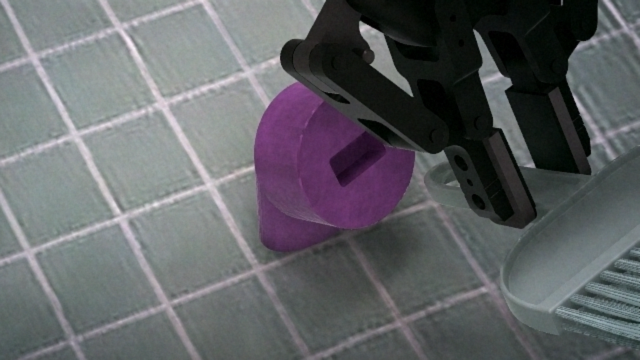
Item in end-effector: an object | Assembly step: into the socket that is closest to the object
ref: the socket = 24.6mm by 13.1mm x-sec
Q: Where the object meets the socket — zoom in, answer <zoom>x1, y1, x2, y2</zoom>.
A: <zoom>250, 20, 560, 330</zoom>
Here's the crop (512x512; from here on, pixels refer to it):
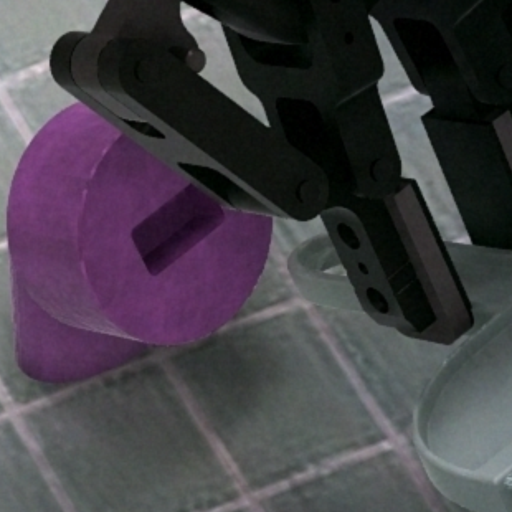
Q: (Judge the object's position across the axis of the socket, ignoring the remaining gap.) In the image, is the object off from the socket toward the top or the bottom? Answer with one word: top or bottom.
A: bottom
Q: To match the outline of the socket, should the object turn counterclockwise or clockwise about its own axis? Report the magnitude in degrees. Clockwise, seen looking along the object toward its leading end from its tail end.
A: Counterclockwise, 1 degree
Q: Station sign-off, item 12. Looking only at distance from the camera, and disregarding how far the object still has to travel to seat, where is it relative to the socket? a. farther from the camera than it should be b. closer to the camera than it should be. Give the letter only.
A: a
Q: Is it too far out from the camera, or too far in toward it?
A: Too far out from the camera, 10.2 mm.
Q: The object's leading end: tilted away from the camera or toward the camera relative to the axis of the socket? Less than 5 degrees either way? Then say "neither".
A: neither
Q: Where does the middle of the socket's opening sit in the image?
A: (178, 225)
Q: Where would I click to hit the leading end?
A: (304, 258)
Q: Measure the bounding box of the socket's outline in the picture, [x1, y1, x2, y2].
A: [128, 172, 227, 279]
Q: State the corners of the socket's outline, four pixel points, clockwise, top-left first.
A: (128, 231), (204, 172), (227, 220), (152, 279)
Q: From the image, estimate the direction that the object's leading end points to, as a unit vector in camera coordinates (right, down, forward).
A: [-0.58, -0.12, 0.81]
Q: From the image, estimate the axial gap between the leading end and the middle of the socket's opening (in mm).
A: 34.6 mm
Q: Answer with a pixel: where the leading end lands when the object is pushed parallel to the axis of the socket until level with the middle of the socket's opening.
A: (211, 242)
